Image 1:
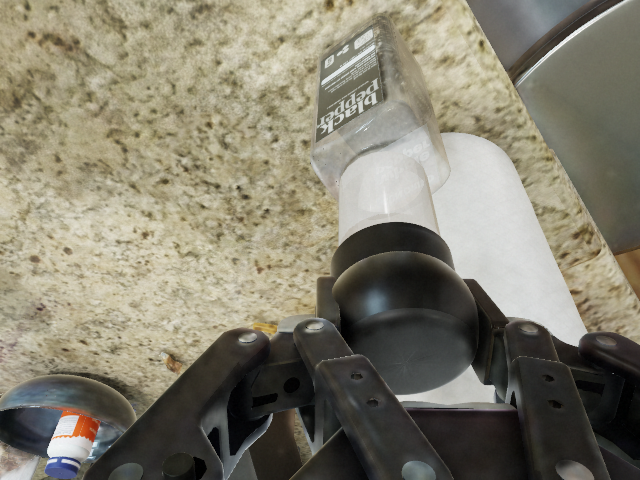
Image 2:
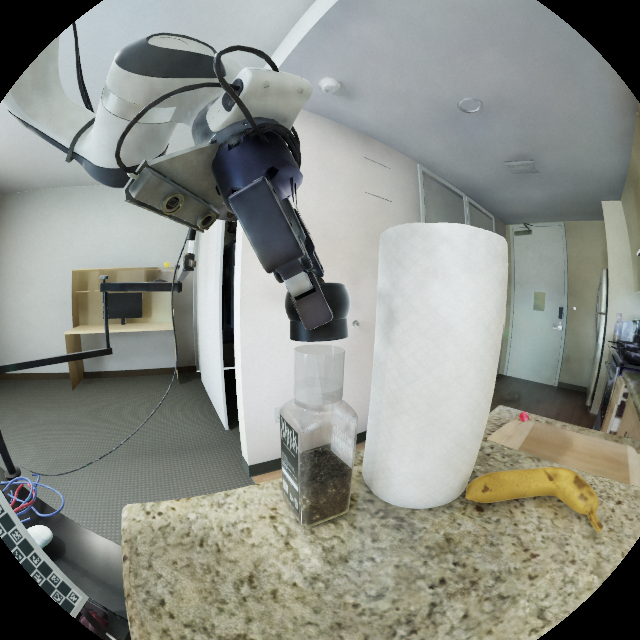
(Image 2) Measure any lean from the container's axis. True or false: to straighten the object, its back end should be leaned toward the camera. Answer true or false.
true

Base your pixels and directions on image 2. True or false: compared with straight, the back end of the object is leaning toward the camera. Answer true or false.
false

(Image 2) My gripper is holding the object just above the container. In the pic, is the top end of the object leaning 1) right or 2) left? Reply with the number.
2
